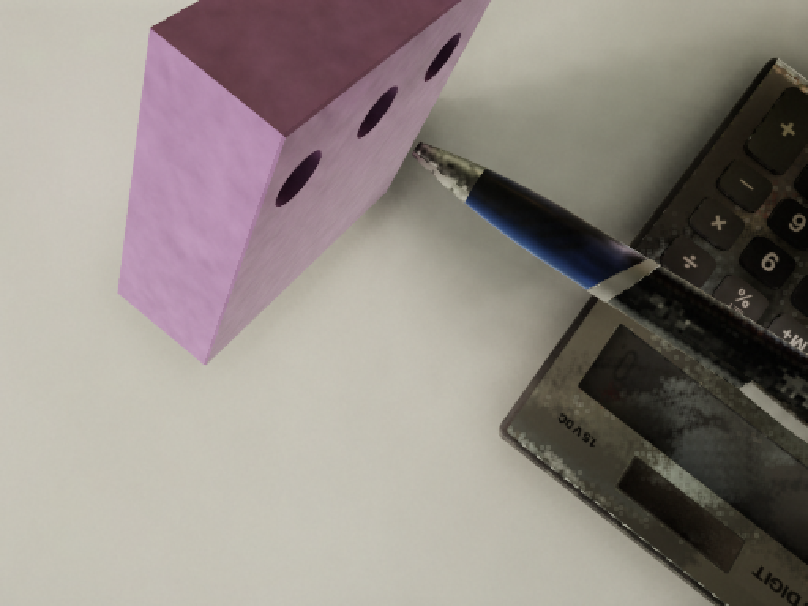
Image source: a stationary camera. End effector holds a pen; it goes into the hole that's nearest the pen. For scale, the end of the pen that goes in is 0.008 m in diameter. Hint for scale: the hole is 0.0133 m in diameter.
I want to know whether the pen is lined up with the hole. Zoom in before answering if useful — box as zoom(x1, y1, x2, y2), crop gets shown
zoom(290, 20, 580, 310)
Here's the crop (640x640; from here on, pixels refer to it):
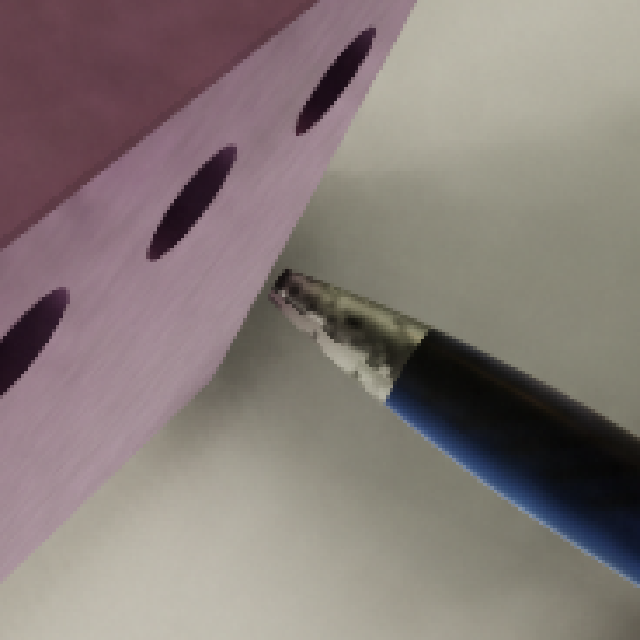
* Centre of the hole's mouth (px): x=192, y=203
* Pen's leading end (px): x=277, y=283
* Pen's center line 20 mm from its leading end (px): x=459, y=398
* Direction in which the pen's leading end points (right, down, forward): [-0.84, -0.54, 0.07]
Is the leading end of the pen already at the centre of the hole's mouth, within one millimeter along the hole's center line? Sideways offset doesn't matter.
No
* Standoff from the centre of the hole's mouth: 11 mm
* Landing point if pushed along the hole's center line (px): x=183, y=207
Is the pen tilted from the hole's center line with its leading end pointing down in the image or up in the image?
Down
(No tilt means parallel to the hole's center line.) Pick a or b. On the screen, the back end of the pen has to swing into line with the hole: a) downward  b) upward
a
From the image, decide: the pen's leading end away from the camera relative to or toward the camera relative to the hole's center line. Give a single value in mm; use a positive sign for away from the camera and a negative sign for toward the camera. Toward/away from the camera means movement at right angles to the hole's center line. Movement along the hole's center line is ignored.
-2
